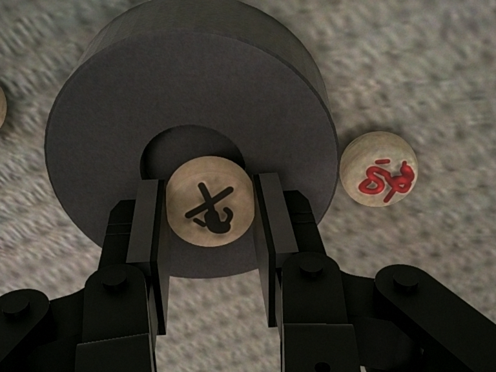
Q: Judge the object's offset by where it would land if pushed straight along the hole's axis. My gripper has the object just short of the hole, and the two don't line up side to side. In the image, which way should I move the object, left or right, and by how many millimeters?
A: Left, 5.3 mm
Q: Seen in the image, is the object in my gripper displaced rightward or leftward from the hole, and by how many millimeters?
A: Rightward, 5.3 mm
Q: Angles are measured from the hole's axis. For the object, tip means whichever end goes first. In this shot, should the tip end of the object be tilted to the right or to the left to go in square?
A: It should be tilted to the right.
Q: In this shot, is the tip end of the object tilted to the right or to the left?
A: It's tilted to the left.
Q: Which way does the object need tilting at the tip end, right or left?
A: Right
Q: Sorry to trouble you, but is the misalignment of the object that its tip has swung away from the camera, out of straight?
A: Yes
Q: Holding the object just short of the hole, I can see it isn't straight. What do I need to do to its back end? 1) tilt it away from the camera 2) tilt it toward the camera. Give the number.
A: 1
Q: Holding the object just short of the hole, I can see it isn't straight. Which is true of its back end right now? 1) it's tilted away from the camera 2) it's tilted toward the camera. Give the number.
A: 2
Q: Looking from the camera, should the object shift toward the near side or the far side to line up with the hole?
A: Near side
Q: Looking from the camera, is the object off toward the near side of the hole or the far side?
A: Far side
